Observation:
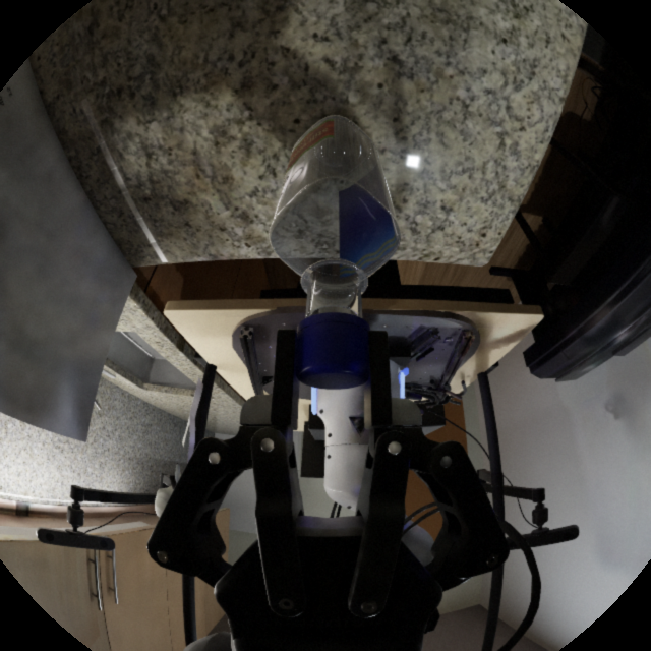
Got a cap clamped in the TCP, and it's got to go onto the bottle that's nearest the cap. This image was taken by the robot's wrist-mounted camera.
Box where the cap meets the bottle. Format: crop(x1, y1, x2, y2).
crop(260, 280, 420, 440)
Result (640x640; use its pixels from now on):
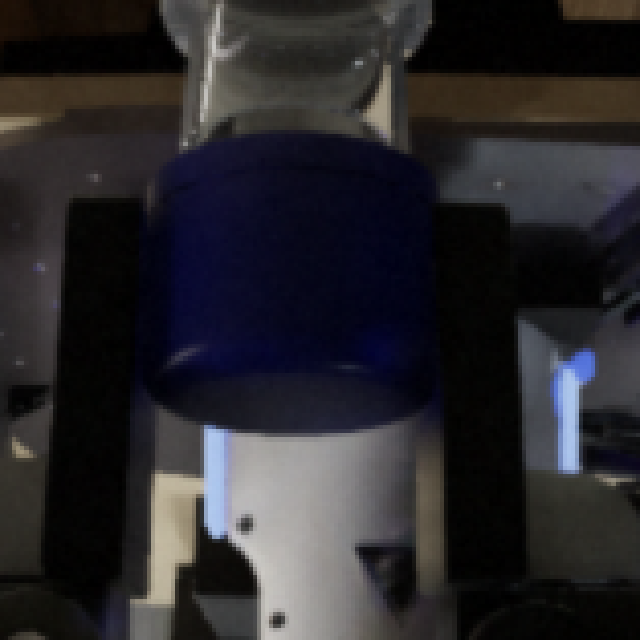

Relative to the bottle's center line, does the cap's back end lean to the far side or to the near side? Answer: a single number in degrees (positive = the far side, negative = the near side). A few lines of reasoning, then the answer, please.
If it were straight, the cap would be seen about 61° from end-on
It's seen about 64° from end-on
Its back end leans 64 - 61 = 3° to the far side, so its leading end points to the near side
Answer: 3

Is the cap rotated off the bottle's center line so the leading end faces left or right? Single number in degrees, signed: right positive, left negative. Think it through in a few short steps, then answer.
Leading end at (294, 201)
20 mm back along its center line: (292, 385)
If it were straight, that would be at (290, 382)
The difference has a component of 1.9 px right
At about 10.37 px/mm, that's 1.9 / 10.37 = 0.2 mm
Its back end leans asin(0.2 / 20) = 1° that way, so its leading end points left
Answer: -1

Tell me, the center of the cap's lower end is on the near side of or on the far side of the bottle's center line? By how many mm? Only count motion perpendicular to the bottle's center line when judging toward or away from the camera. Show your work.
Leading end at (294, 201), bottle at (294, 162)
Gap along the axis ≈ 6.8 mm
Pushed straight on, it lands at (294, 146)
Its miss has a component of 16.2 px to the near side
Scale that way ≈ 4.79 px/mm
Offset = 16.2 / 4.79 = 3.4 mm
Answer: near side, 3.4 mm

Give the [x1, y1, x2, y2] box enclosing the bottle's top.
[181, 97, 410, 216]

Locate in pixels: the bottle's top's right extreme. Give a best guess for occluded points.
(410, 164)

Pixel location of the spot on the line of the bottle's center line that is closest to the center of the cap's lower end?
(293, 216)
